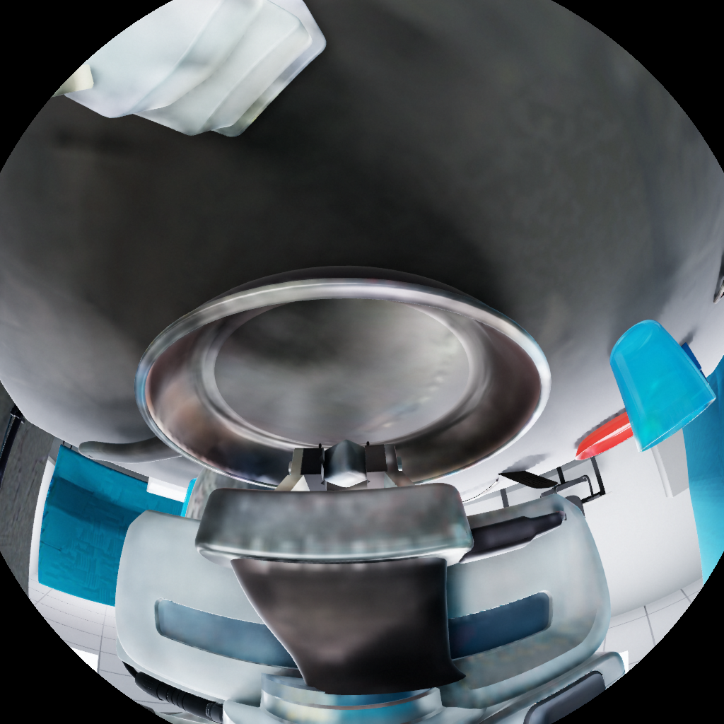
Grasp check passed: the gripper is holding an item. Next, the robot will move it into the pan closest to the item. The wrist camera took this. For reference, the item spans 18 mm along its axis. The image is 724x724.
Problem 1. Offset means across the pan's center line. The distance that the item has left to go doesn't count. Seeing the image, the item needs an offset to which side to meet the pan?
The left
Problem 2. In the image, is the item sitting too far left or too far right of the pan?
Right
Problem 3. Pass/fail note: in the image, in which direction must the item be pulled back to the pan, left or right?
Left
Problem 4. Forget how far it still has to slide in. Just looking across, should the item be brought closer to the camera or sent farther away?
farther away
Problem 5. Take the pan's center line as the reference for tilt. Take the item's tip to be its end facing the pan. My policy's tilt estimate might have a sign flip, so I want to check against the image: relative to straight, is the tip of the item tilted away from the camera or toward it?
The tip is tilted away from the camera.
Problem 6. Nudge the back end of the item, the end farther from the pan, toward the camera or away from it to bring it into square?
Away from it
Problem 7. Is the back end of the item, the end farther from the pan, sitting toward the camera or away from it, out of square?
Toward the camera
